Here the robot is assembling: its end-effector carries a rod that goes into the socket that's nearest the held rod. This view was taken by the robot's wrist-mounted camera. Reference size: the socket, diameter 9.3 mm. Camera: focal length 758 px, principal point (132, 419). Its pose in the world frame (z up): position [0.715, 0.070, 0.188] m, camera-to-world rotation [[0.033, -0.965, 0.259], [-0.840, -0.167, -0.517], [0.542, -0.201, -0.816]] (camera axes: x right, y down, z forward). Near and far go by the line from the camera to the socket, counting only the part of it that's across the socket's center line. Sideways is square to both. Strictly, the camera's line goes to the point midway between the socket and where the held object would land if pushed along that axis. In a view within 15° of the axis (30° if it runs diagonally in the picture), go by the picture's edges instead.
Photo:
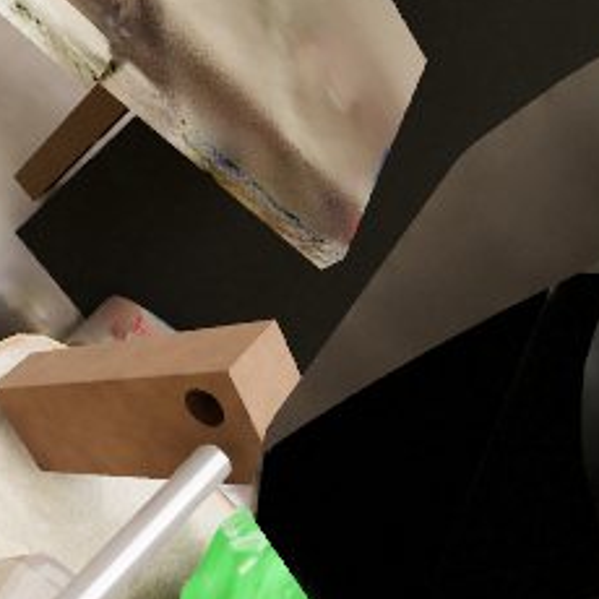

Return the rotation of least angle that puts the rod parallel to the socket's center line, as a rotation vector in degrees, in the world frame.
[5, 5, 0]

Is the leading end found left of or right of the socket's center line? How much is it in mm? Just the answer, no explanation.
8.1 mm right

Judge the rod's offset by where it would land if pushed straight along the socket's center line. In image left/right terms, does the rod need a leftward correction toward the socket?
Yes

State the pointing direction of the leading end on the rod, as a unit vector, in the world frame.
[0.73, -0.67, 0.13]

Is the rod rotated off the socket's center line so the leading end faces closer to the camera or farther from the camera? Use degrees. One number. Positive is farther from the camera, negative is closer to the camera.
-7

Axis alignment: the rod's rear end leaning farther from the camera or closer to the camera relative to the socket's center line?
farther

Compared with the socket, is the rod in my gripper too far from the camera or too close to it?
It's too far from the camera.

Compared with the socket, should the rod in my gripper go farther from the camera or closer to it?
It should go closer to the camera.

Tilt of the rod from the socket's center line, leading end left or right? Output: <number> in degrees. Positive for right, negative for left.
2

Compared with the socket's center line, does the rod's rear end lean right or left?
left

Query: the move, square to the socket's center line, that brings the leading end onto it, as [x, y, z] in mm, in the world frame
[5.8, 6.4, -0.1]

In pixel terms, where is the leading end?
(218, 456)

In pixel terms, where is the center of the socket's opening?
(204, 408)

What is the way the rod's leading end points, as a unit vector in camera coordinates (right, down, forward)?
[0.65, -0.62, 0.43]

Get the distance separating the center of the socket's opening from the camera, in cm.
14.8 cm

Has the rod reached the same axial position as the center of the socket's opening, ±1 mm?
no

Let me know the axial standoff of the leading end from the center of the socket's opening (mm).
4.4

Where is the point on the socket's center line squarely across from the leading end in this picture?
(191, 421)

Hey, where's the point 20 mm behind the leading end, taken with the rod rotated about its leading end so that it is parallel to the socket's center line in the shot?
(158, 526)

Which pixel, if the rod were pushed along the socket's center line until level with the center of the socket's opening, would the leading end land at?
(230, 442)

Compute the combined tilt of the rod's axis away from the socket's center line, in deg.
7
